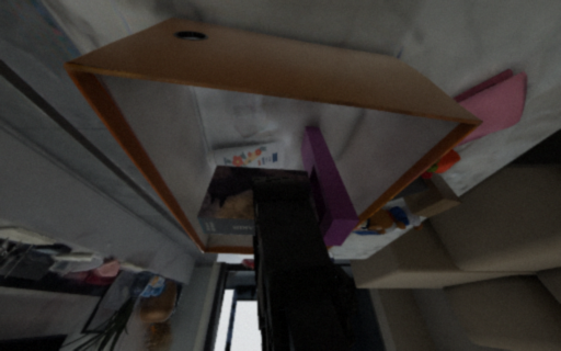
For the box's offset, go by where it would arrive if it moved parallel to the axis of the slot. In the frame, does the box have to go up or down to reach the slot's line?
It has to go up in the frame.
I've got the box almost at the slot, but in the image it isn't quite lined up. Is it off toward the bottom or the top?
bottom
